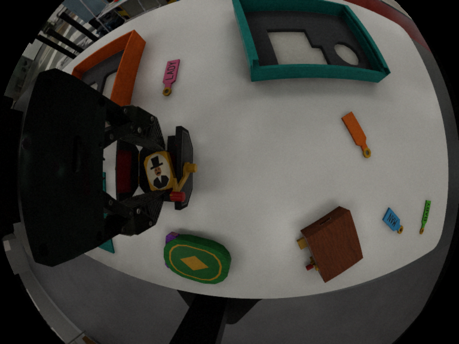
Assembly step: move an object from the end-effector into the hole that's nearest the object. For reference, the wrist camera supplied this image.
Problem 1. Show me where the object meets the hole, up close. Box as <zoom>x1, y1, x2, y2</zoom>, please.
<zoom>110, 140, 210, 240</zoom>
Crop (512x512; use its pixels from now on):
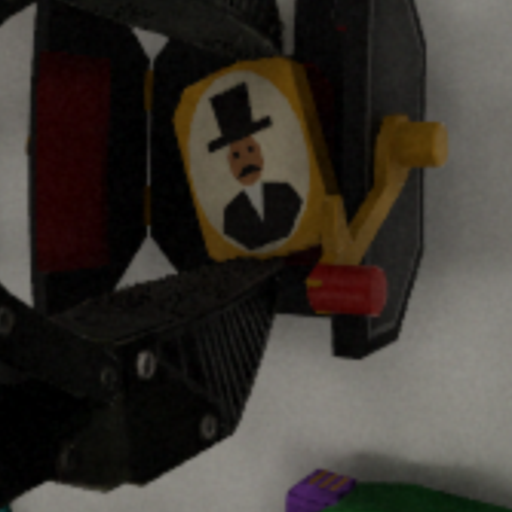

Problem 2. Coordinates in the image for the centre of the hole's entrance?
(262, 163)

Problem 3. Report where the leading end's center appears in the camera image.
(261, 161)

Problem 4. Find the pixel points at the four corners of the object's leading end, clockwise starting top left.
(183, 98), (298, 42), (353, 231), (231, 276)

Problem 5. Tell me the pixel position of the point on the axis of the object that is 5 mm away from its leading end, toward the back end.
(250, 161)

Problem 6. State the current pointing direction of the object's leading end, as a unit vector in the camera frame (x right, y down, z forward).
[0.17, 0.01, 0.99]

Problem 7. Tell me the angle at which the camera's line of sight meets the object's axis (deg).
34°

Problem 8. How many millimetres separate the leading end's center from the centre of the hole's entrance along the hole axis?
3.5 mm

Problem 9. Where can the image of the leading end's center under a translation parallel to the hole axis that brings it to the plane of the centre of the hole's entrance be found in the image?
(269, 161)

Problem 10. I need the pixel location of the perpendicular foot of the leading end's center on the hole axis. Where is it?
(254, 163)

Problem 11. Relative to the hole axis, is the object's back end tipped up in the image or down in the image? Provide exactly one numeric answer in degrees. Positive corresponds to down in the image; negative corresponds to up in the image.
0

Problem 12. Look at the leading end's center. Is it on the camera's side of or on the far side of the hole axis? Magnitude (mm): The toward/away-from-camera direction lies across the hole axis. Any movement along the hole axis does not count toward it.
Camera's side, 2.2 mm

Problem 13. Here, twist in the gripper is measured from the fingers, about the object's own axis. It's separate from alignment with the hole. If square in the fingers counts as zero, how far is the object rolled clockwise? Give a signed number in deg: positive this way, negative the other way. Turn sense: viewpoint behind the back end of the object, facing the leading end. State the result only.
-20

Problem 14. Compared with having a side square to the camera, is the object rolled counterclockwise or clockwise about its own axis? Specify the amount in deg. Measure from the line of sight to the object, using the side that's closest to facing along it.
Counterclockwise, 20°

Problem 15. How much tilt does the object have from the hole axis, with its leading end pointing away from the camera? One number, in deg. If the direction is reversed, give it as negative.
-1

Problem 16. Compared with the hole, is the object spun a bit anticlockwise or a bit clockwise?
anticlockwise

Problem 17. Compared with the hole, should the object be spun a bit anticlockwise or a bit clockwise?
clockwise

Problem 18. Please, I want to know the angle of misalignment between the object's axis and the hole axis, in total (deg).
1°
